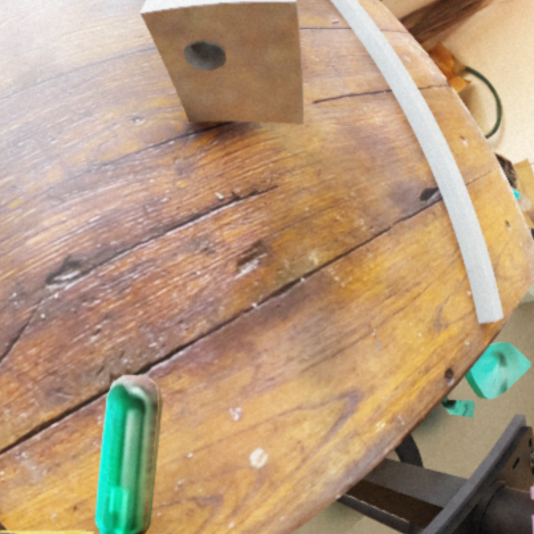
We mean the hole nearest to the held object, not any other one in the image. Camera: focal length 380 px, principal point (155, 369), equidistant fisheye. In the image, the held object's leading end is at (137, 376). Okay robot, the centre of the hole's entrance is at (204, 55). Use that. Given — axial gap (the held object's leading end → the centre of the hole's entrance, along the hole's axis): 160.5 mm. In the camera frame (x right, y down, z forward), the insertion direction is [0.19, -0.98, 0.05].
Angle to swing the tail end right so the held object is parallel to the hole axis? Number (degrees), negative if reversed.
-5.0
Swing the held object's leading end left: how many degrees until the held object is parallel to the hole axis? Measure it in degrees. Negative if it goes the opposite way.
-5.0
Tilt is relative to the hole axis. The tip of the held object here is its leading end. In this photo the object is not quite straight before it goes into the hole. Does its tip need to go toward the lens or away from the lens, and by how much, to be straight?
Toward the lens, 7.1°
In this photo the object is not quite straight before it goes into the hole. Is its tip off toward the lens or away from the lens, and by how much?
Away from the lens, 7.1°
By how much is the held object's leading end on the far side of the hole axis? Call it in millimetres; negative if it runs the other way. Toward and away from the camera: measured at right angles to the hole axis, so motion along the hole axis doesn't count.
-6.7
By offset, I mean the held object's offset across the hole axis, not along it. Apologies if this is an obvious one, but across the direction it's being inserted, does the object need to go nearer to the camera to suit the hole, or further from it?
further
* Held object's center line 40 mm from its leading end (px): (125, 496)
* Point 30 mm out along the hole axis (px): (196, 93)
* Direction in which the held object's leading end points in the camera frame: [0.10, -0.98, 0.17]
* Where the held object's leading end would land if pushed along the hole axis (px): (206, 46)
